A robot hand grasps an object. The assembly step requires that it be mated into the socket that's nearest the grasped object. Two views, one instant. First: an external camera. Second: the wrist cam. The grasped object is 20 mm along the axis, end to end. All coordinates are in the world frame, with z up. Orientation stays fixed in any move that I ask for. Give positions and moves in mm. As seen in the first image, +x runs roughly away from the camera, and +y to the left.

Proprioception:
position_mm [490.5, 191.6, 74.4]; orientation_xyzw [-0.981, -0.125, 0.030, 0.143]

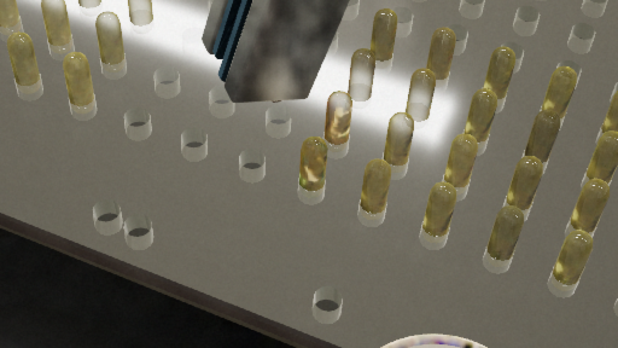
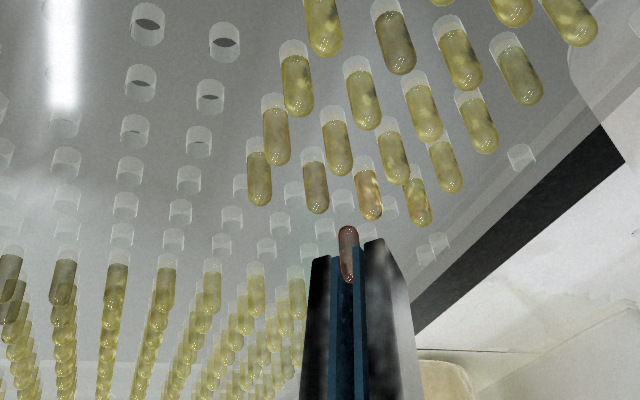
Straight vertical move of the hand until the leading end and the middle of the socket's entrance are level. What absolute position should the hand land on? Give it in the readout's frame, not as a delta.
[490.5, 191.6, 68.6]
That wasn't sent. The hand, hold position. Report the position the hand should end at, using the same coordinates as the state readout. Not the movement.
[490.5, 191.6, 74.4]
